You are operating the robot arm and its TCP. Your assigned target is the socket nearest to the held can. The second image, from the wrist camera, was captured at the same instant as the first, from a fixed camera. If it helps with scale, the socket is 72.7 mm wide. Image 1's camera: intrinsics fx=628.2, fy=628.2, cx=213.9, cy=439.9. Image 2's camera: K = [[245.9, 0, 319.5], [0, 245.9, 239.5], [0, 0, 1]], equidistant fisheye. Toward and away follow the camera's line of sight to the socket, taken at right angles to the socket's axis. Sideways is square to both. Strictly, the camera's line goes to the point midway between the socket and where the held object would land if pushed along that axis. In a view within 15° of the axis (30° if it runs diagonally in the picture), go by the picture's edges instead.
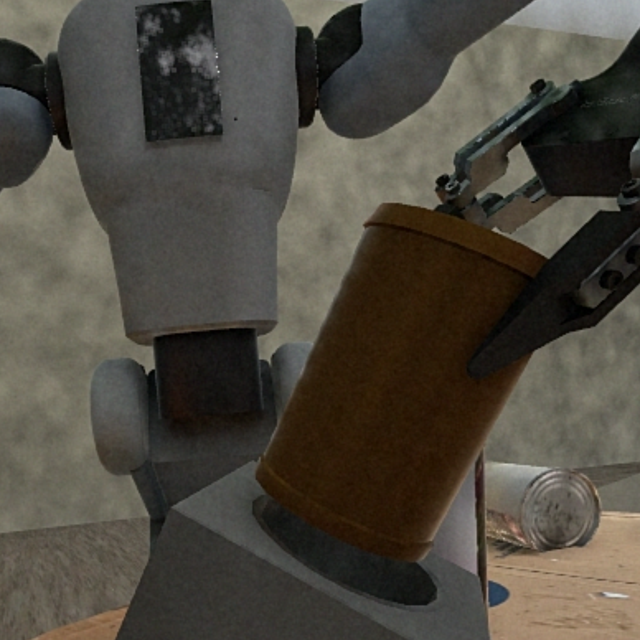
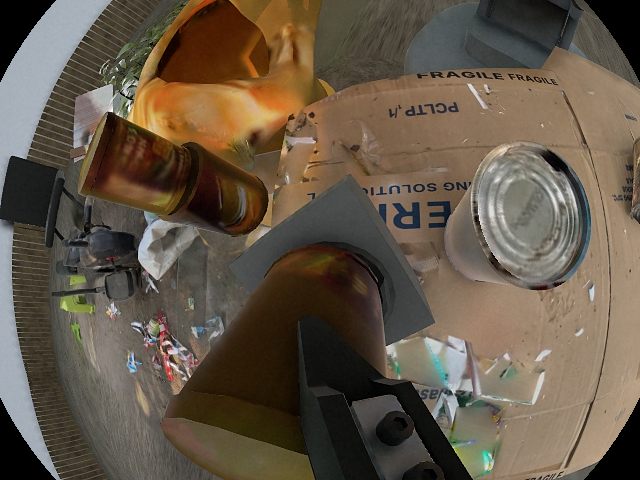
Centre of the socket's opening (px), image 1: (347, 546)
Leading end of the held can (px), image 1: (337, 511)
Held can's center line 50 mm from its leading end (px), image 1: (396, 393)
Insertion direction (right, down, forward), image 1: [-0.38, 0.89, 0.26]
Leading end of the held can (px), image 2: (322, 298)
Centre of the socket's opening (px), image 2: (333, 299)
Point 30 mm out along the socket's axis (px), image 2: (327, 328)
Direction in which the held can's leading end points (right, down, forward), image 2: [0.15, -0.32, 0.94]
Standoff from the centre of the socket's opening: 10.6 mm
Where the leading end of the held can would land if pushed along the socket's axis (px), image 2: (324, 289)
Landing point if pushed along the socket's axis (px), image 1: (325, 535)
